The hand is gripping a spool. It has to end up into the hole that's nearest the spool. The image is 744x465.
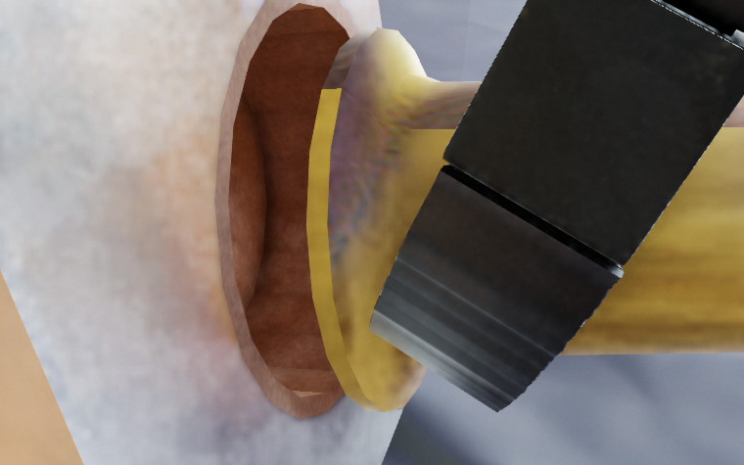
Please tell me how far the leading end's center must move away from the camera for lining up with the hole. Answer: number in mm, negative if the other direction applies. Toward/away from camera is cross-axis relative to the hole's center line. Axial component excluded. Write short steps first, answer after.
Leading end at (383, 220), hole at (324, 202)
Gap along the axis ≈ 11.3 mm
Pushed straight in, it lands at (337, 220)
Its miss has a component of 12.6 px further from the camera
Scale that way ≈ 1.69 px/mm
Offset = 12.6 / 1.69 = 7.5 mm
So: -7.5
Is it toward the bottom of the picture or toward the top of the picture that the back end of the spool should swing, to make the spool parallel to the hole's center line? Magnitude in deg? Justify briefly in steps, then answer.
Leading end at (383, 220)
50 mm back along its center line: (615, 217)
If it were straight, that would be at (615, 221)
The difference has a component of 4.0 px toward the top of the picture
At about 4.9 px/mm, that's 4.0 / 4.9 = 0.8 mm
Its back end leans asin(0.8 / 50) = 1° that way, so its leading end points toward the bottom of the picture
So: Down, 1 degree
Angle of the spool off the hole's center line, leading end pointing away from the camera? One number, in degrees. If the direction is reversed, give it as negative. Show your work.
If it were straight, the spool would be seen about 71° from end-on
It's seen about 71° from end-on
Its back end leans 71 - 71 = 0°
So: 0
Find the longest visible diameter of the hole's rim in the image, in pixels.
390 px
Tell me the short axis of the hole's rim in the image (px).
154 px
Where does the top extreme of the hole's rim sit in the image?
(324, 7)
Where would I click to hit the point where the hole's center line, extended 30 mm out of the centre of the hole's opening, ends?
(457, 201)
